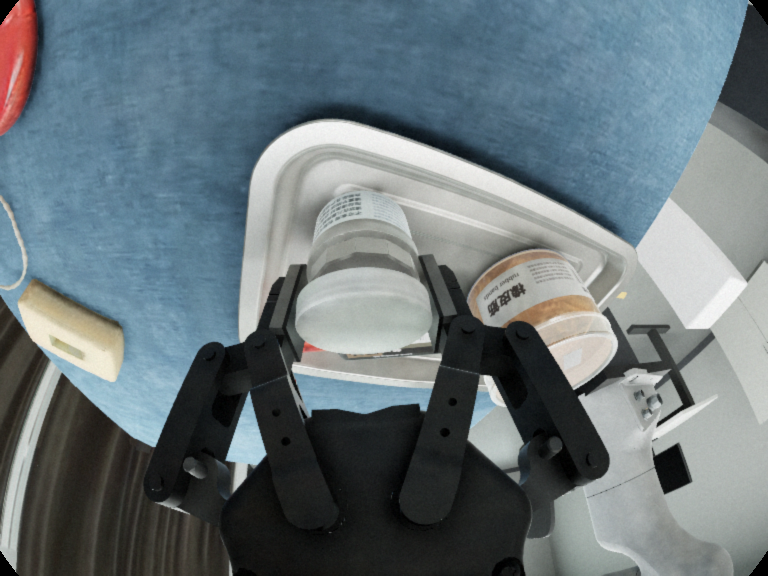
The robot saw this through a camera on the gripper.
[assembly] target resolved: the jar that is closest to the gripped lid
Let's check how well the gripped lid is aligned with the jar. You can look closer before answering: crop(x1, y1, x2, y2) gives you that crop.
crop(230, 130, 450, 350)
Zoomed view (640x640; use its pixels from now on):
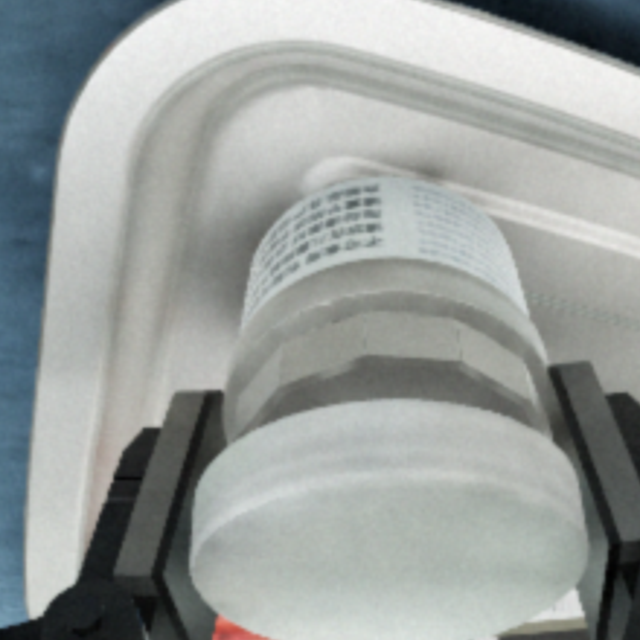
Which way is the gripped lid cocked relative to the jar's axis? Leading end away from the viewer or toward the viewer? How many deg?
Toward, 11.8°
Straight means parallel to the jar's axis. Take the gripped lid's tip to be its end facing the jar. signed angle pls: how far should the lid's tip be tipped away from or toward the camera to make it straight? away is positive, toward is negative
+11.8°
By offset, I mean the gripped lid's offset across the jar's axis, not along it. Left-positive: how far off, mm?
1.0 mm
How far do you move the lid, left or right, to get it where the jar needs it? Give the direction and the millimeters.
1.0 mm right
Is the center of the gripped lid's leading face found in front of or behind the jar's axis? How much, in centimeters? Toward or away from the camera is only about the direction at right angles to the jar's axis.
0.00 cm
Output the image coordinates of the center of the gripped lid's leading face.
x=387, y=511
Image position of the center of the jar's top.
x=392, y=482
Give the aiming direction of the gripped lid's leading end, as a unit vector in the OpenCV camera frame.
[-0.07, -0.84, 0.53]
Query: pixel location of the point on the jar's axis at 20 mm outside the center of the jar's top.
x=399, y=598
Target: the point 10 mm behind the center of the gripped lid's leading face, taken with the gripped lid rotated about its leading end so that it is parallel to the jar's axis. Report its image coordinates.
x=390, y=569
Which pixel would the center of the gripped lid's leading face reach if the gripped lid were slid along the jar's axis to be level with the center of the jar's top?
x=385, y=482
